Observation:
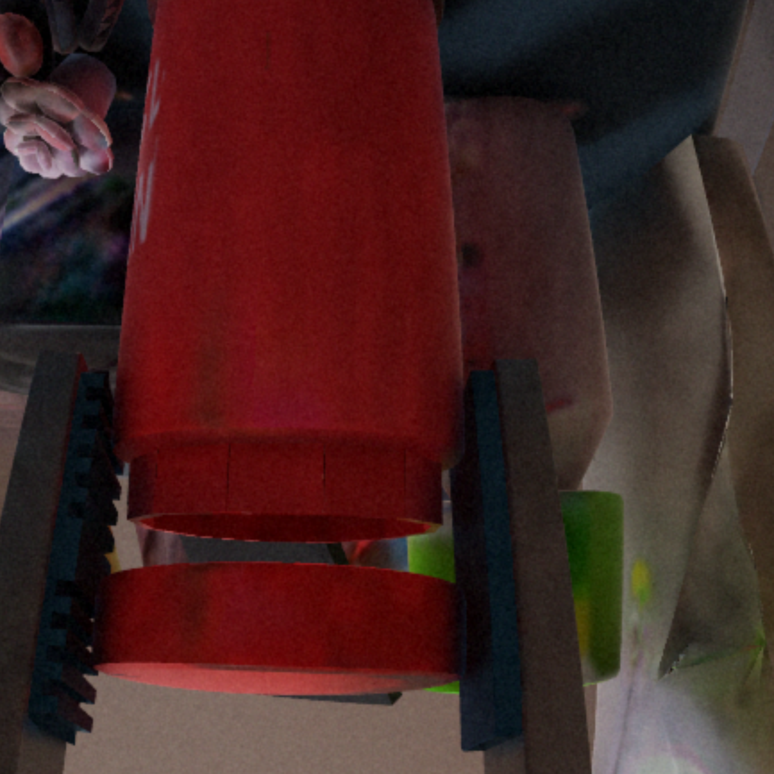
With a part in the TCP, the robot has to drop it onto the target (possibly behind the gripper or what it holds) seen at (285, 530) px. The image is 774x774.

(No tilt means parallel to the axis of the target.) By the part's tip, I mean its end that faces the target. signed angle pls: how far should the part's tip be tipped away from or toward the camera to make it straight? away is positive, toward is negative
-9°
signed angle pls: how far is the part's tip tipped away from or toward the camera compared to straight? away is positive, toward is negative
+9°
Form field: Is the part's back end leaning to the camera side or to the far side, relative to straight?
The back end leans 9° to the camera side.
